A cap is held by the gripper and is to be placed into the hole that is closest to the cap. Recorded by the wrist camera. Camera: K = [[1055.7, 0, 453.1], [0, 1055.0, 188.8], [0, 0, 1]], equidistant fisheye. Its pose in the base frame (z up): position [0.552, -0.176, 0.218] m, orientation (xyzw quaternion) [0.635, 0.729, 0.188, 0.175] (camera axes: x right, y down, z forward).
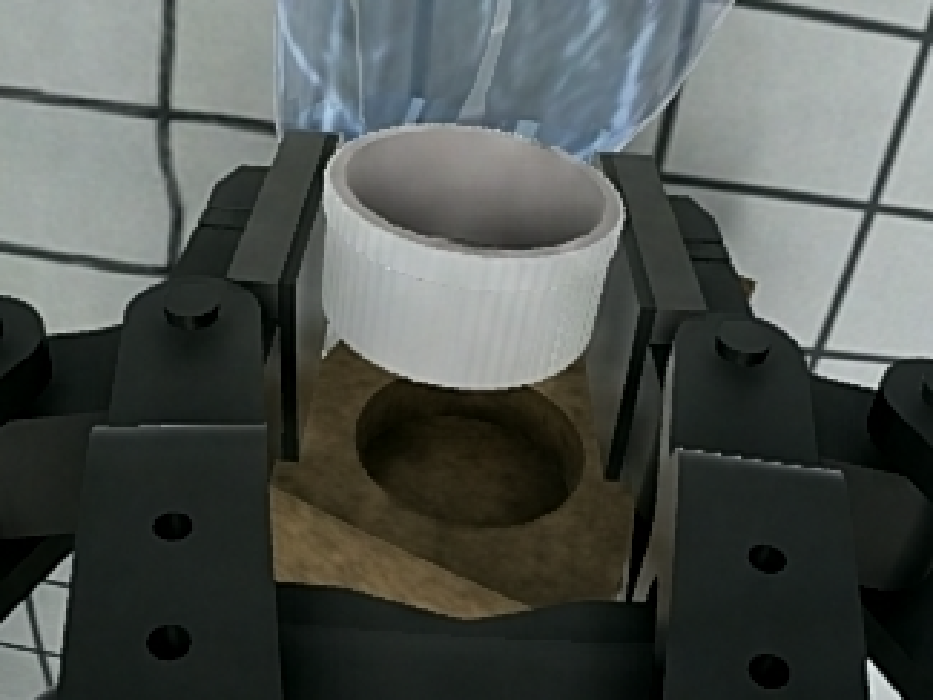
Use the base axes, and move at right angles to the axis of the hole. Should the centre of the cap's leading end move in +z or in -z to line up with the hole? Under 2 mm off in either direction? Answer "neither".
-z
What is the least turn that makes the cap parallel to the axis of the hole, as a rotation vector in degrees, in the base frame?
[0, 4, 0]
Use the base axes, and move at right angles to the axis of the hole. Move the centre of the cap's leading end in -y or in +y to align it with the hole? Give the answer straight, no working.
+y
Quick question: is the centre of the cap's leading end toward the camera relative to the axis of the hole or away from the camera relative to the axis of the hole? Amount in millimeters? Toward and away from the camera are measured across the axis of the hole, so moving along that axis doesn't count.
toward, 9.8 mm
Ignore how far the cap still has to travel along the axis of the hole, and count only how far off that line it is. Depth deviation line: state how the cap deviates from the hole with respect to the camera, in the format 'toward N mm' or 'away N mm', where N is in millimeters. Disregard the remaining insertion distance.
toward 9.8 mm
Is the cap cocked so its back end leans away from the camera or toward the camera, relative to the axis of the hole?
away
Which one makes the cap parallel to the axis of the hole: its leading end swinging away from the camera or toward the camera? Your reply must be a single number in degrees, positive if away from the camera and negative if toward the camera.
4
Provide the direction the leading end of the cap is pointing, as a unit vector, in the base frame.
[1.00, 0.00, 0.07]
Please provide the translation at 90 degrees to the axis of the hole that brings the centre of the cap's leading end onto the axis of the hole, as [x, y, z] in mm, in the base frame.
[0.0, 5.7, -9.3]
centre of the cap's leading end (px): (456, 312)
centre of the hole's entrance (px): (470, 442)
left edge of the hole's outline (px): (356, 420)
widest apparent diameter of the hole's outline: 232 px
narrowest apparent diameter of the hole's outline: 157 px
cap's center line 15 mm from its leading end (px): (474, 195)
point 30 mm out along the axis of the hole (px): (506, 262)
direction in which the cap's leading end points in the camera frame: [-0.13, 0.89, 0.43]
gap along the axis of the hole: 28.5 mm
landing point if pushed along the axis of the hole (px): (427, 485)
